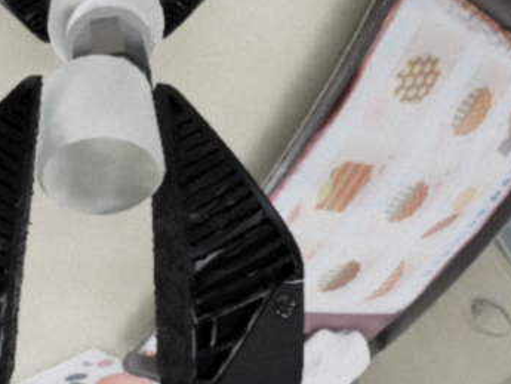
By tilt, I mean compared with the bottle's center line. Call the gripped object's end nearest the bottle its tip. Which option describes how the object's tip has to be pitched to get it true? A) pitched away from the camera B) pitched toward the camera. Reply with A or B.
A

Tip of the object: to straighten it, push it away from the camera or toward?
Away

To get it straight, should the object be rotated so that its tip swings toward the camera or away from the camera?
Away from the camera

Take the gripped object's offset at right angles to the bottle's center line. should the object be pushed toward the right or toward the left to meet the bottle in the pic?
toward the right
